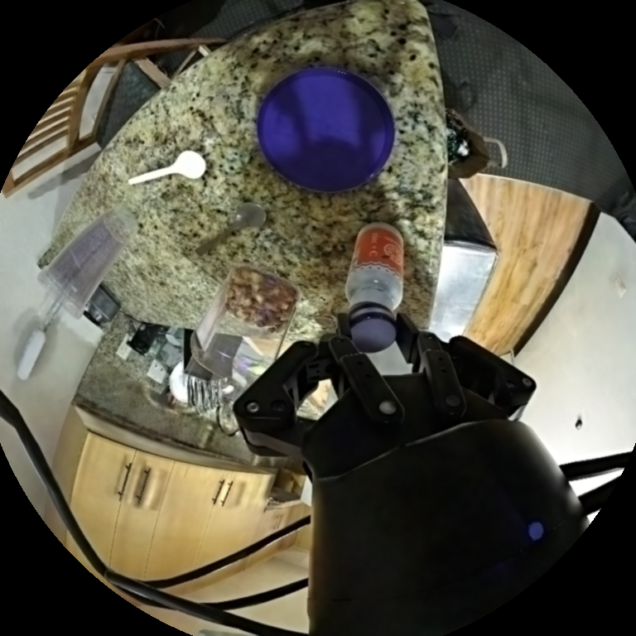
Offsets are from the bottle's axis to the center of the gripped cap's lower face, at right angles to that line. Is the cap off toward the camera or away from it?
toward

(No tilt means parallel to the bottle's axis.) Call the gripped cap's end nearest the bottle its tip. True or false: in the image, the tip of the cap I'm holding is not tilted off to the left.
False

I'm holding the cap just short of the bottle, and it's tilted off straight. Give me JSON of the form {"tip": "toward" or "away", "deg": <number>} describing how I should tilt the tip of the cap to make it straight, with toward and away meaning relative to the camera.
{"tip": "toward", "deg": 13}

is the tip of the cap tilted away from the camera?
yes

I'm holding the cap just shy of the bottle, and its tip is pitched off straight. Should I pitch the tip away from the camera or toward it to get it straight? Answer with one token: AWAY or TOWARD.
TOWARD
